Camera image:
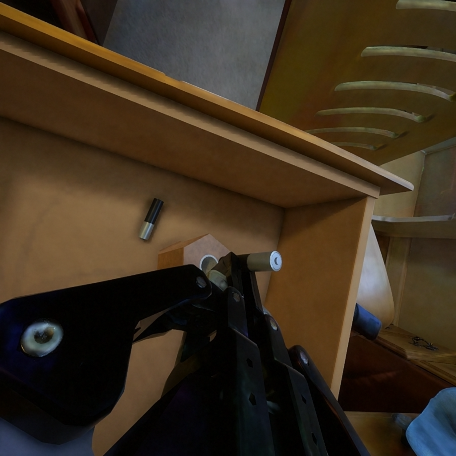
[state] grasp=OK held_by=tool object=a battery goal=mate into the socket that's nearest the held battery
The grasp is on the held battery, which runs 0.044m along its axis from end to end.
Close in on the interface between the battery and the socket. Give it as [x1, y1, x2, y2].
[170, 210, 280, 320]
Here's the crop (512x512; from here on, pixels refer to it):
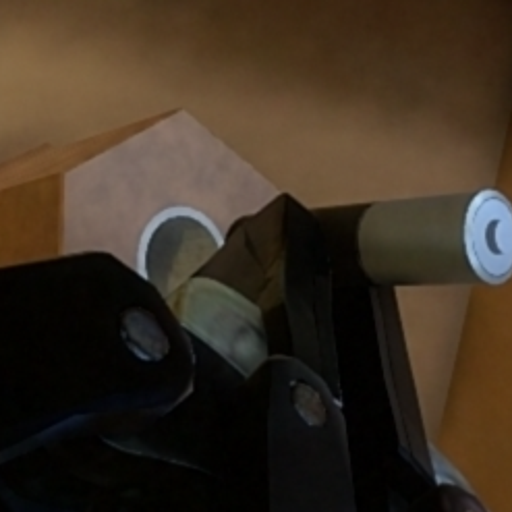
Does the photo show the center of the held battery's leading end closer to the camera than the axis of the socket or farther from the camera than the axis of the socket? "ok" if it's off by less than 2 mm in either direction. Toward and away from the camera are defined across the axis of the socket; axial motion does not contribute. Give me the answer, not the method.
closer
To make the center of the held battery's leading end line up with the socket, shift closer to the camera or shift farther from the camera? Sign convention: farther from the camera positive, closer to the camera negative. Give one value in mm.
5.9
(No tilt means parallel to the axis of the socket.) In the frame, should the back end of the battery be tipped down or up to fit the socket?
up
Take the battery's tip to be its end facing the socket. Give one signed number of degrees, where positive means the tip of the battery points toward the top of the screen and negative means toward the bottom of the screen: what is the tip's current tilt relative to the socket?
3
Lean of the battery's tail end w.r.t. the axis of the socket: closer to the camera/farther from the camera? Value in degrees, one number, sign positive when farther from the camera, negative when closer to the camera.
0
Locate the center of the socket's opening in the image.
(184, 263)
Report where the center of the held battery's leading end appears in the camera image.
(248, 251)
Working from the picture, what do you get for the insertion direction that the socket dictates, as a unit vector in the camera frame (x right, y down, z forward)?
[-0.66, 0.21, 0.72]
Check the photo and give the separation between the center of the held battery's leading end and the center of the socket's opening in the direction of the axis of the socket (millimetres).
23.5
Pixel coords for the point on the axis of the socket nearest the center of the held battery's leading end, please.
(279, 250)
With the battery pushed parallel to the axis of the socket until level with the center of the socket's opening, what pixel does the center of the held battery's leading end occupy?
(155, 264)
